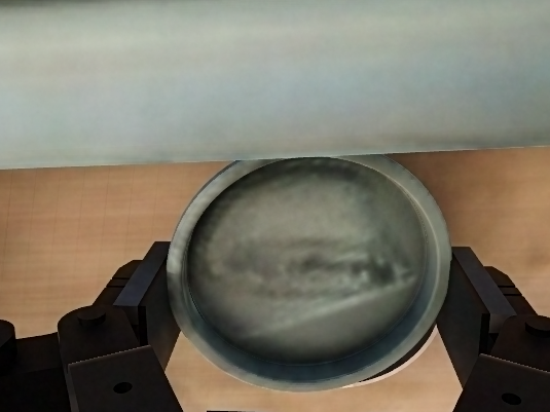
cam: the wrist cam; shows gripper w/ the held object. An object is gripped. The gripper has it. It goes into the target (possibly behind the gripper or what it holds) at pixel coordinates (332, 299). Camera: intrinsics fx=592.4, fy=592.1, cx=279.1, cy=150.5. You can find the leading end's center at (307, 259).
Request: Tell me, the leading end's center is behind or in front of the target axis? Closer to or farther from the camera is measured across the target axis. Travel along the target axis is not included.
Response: In front
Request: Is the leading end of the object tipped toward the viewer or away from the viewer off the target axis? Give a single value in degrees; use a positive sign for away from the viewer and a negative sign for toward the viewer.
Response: 1
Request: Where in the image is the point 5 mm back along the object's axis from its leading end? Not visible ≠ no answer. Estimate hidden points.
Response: (309, 270)
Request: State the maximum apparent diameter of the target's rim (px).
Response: 217 px
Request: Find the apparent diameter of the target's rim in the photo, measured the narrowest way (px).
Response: 179 px
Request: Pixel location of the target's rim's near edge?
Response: (332, 202)
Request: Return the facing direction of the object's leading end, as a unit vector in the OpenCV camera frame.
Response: [-0.07, -0.34, 0.94]
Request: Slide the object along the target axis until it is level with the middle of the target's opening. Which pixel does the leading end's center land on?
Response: (308, 231)
